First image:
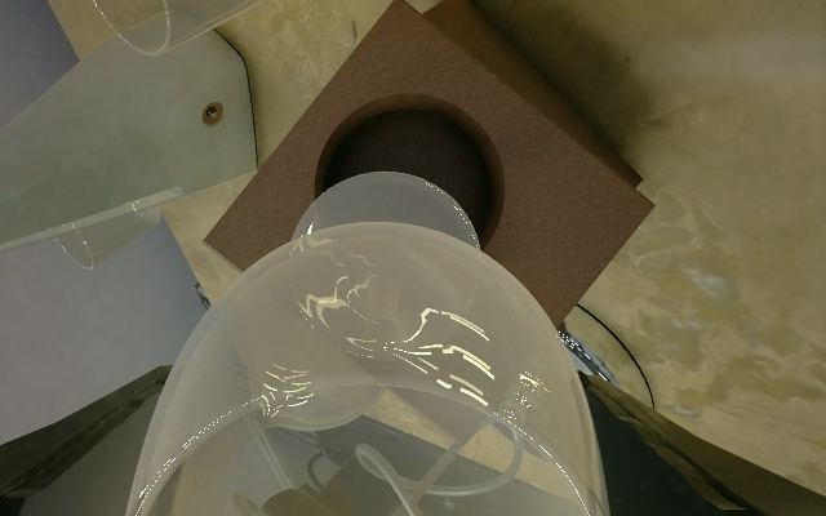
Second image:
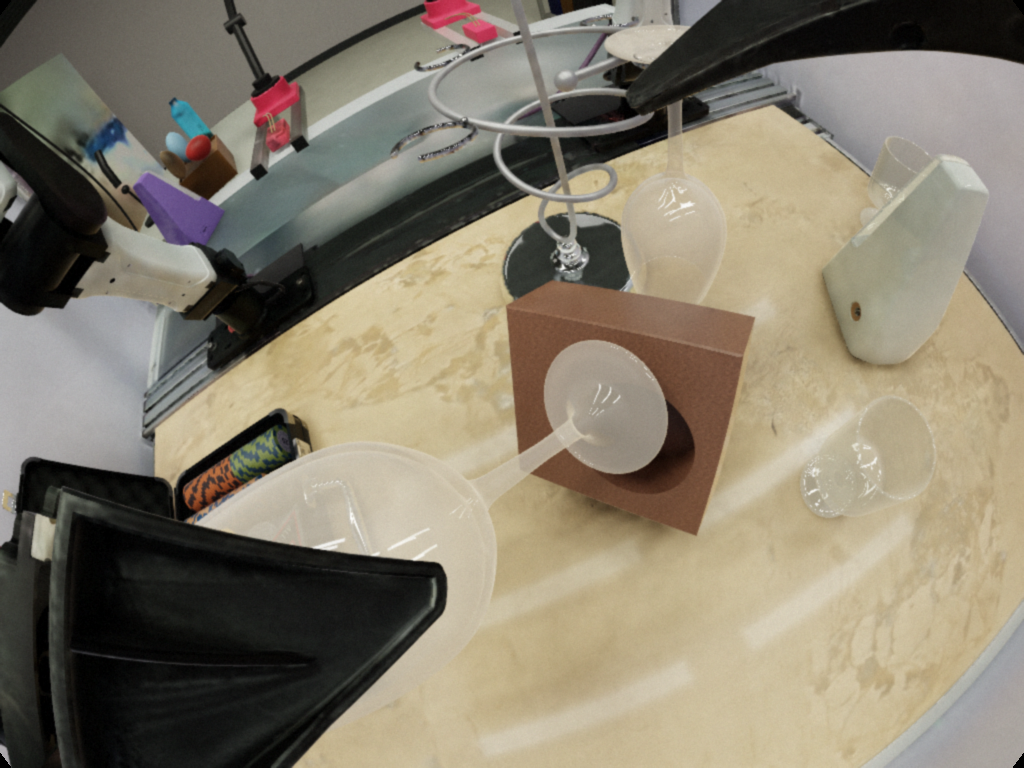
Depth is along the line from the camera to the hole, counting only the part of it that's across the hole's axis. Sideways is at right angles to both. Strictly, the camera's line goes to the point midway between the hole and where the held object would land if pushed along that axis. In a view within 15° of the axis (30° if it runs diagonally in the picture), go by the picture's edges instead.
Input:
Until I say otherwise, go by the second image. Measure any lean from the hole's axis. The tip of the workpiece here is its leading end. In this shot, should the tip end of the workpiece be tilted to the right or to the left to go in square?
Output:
It should be tilted to the left.
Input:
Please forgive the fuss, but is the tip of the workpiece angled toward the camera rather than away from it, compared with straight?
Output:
No
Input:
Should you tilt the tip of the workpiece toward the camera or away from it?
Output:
toward
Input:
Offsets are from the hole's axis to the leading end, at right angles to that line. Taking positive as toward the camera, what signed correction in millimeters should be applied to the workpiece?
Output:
-21.5 mm
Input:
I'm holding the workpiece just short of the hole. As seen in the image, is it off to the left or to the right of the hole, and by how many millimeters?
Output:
To the left, 22.7 mm
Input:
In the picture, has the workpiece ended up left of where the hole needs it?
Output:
Yes
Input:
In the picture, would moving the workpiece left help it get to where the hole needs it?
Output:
No
